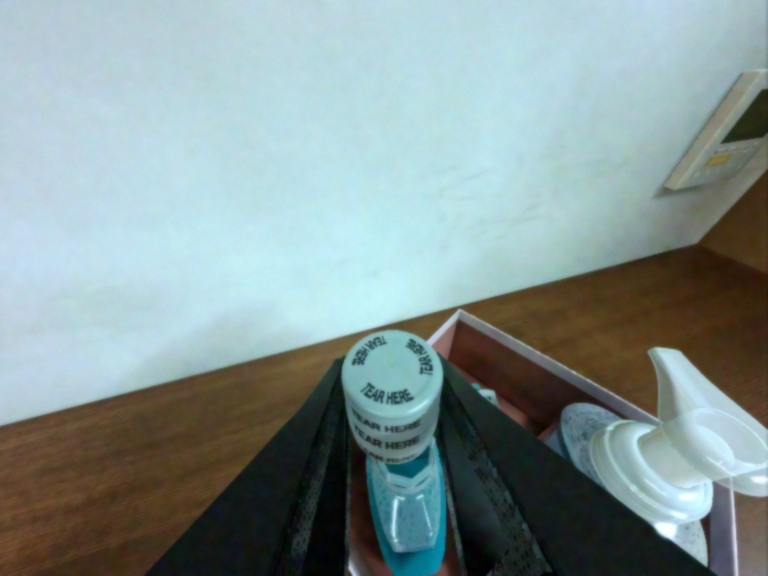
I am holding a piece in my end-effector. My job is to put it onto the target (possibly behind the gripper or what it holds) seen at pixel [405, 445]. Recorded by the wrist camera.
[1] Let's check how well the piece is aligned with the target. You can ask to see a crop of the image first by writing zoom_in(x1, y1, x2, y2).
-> zoom_in(300, 310, 510, 520)
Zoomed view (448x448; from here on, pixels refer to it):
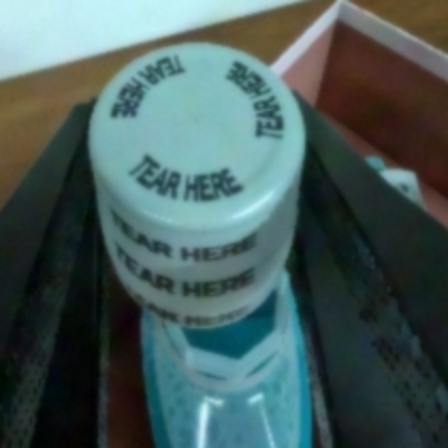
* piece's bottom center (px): [198, 228]
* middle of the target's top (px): [224, 288]
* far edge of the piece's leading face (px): [201, 149]
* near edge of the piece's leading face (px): [193, 330]
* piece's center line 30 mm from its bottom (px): [196, 128]
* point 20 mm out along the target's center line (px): [227, 251]
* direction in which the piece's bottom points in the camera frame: [0.03, 0.80, 0.60]
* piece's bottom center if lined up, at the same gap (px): [227, 251]
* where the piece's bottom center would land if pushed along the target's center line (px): [199, 266]
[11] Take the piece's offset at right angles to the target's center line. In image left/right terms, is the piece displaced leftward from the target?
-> Yes
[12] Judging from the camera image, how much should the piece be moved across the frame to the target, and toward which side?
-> 5.2 mm toward the right
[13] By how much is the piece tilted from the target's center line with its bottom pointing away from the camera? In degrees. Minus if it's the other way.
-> -5
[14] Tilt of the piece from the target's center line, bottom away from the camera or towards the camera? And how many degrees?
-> towards, 5°
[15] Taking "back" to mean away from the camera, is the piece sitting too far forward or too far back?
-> too far back
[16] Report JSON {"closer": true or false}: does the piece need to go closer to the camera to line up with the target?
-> {"closer": true}
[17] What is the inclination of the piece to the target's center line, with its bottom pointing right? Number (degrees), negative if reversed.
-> 0
